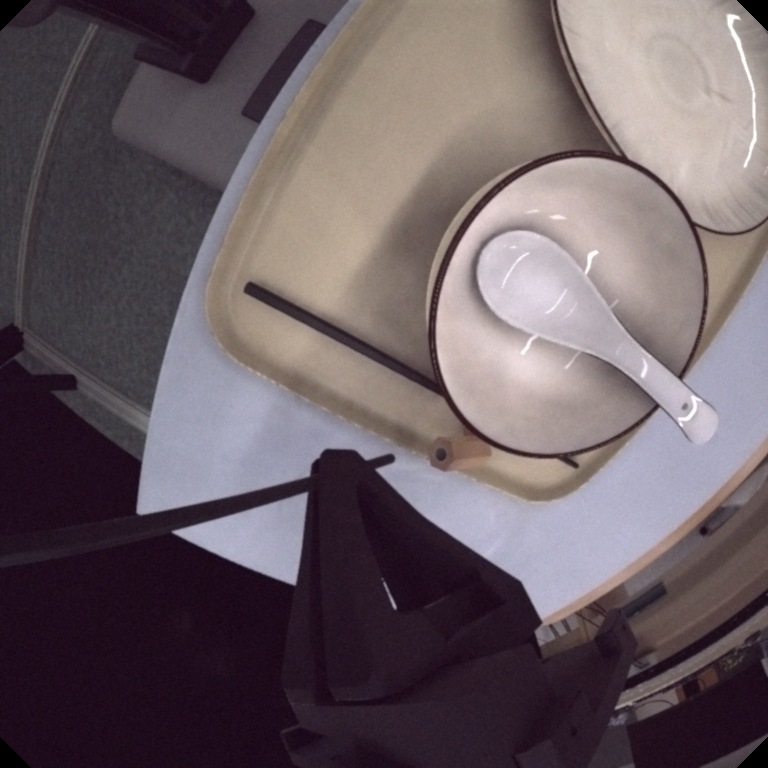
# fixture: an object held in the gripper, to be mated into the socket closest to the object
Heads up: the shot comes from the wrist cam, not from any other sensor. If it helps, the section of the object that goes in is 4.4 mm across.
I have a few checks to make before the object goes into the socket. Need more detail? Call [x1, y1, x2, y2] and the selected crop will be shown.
[350, 400, 460, 510]
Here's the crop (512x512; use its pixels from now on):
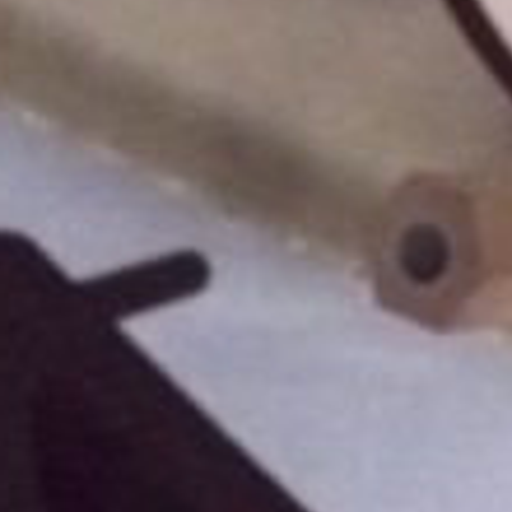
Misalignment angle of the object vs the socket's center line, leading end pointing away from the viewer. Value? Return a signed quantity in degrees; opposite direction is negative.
7.1
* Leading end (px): [196, 269]
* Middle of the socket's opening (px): [423, 253]
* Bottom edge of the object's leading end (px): [200, 293]
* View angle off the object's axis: 38.0°
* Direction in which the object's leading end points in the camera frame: [0.60, -0.03, 0.80]
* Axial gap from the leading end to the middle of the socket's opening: 33 mm
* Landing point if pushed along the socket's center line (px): [423, 252]
